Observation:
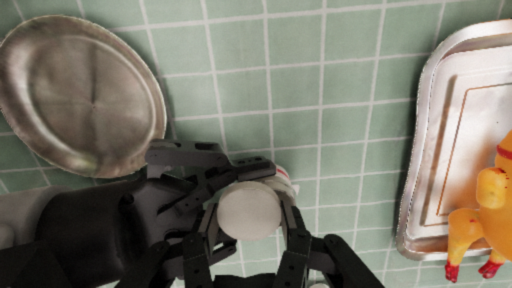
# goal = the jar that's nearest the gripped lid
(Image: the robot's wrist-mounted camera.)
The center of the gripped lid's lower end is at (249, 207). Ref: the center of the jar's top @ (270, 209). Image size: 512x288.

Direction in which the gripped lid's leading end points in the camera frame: [-0.01, -0.36, 0.93]
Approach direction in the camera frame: [-0.02, -0.38, 0.92]
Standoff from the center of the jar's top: 2 mm
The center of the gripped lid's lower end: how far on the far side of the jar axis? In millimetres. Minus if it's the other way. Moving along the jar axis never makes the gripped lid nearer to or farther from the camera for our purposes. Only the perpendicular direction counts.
-5
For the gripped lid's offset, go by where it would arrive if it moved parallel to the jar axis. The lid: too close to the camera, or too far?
Too close
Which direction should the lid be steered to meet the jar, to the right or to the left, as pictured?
It should be steered to the right.
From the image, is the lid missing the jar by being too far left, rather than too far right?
Yes
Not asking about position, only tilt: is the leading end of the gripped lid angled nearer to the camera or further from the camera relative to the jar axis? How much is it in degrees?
Further, 1°
